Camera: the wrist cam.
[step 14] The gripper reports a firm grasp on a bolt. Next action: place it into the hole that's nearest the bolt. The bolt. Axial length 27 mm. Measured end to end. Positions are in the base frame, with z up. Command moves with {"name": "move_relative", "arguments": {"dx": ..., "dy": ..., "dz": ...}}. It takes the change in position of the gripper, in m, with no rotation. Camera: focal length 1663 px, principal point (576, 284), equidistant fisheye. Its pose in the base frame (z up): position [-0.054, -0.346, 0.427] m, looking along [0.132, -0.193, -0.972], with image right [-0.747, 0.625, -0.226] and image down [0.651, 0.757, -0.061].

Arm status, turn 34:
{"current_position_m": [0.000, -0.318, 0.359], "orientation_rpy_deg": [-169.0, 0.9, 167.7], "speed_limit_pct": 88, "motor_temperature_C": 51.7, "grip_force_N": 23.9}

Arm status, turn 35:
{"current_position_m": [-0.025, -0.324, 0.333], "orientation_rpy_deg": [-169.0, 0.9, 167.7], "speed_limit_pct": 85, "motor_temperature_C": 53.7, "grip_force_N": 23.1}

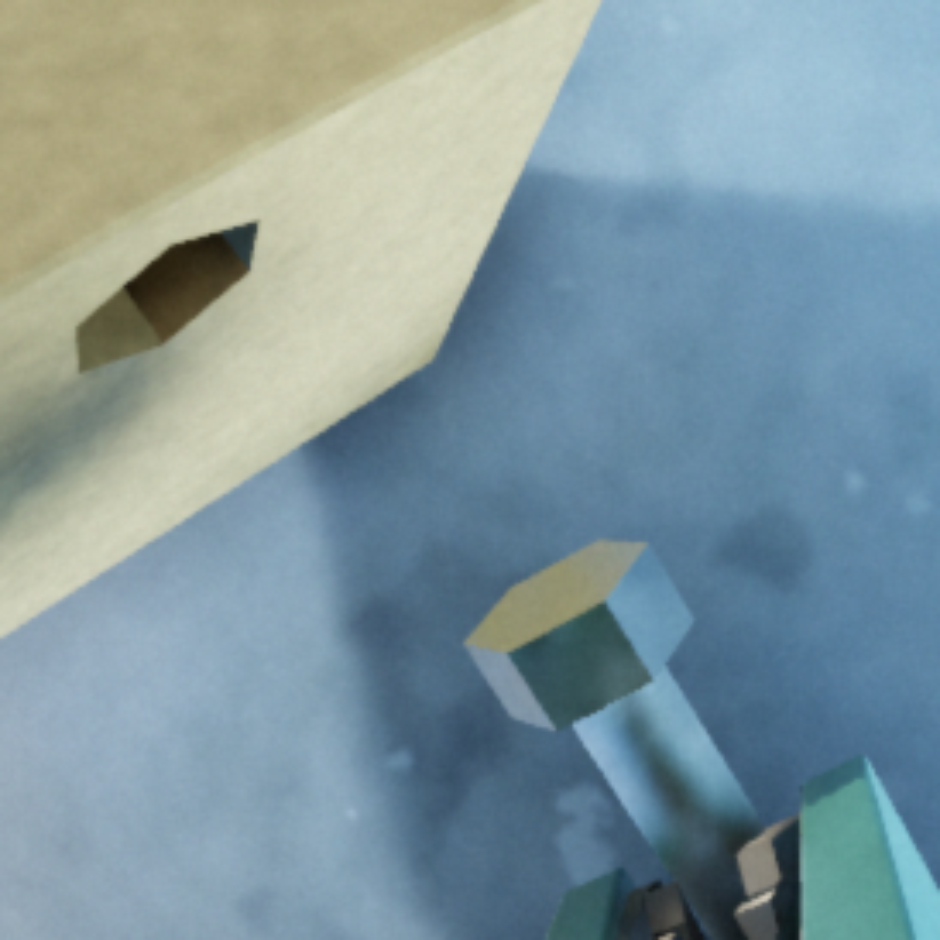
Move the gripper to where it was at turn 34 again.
{"name": "move_relative", "arguments": {"dx": 0.025, "dy": 0.006, "dz": 0.026}}

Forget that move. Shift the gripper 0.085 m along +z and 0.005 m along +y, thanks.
{"name": "move_relative", "arguments": {"dx": 0.000, "dy": 0.005, "dz": 0.085}}
